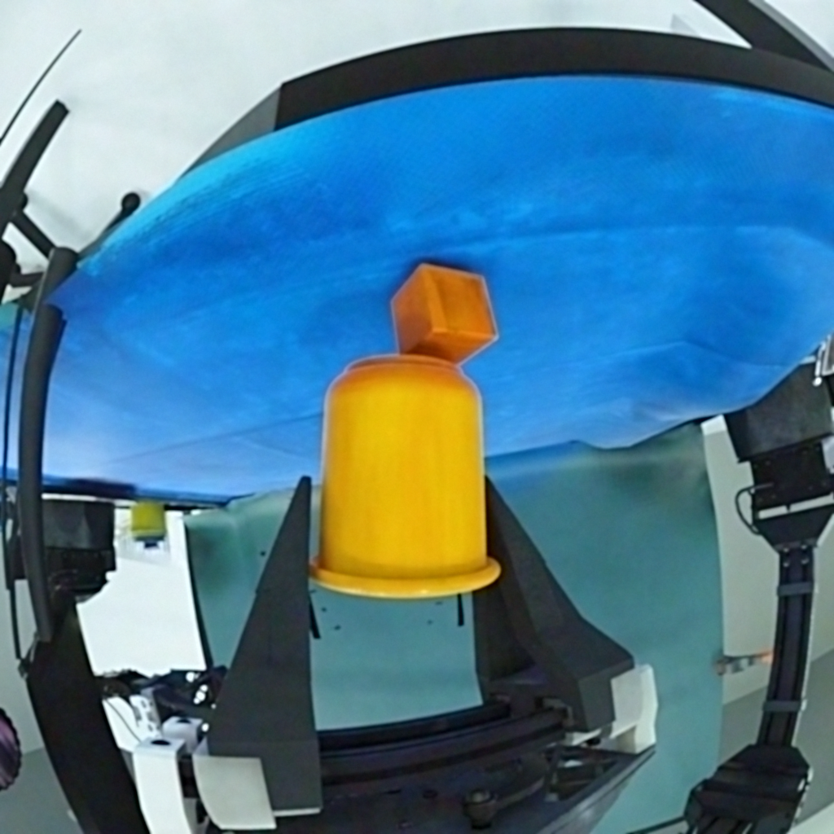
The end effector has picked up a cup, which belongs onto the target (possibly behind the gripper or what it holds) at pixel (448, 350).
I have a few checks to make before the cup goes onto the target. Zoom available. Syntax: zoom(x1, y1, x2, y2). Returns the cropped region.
zoom(260, 320, 600, 660)
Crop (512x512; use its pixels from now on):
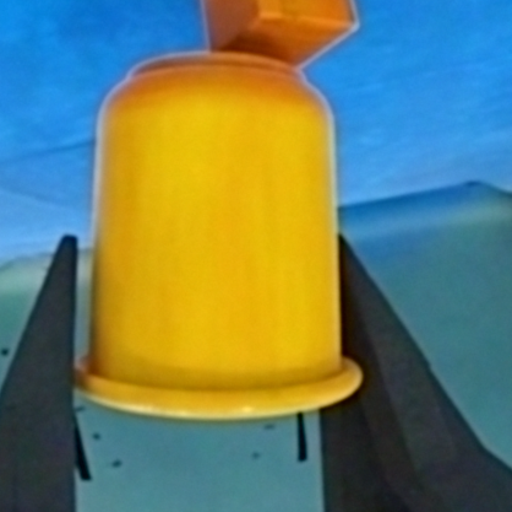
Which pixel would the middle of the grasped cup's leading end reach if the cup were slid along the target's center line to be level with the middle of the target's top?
(212, 50)
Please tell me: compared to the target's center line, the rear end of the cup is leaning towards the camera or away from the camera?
Away
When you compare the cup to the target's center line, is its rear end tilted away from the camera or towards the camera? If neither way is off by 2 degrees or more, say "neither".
Away
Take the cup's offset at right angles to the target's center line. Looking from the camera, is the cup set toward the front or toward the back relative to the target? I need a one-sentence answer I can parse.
It is set toward the front.
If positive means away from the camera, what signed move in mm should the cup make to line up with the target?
+3.5 mm
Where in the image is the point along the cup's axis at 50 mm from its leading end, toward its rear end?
(213, 317)
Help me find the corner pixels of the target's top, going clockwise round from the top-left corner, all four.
(207, 63), (260, 14), (361, 26), (300, 69)
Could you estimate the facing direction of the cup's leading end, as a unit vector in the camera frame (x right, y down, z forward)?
[0.01, -0.98, 0.17]
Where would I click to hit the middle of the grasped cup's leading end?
(216, 80)
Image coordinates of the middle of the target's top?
(283, 45)
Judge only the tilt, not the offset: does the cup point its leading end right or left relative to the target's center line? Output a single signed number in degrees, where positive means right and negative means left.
9
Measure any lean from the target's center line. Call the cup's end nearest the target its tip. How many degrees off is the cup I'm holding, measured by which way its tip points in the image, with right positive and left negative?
9°
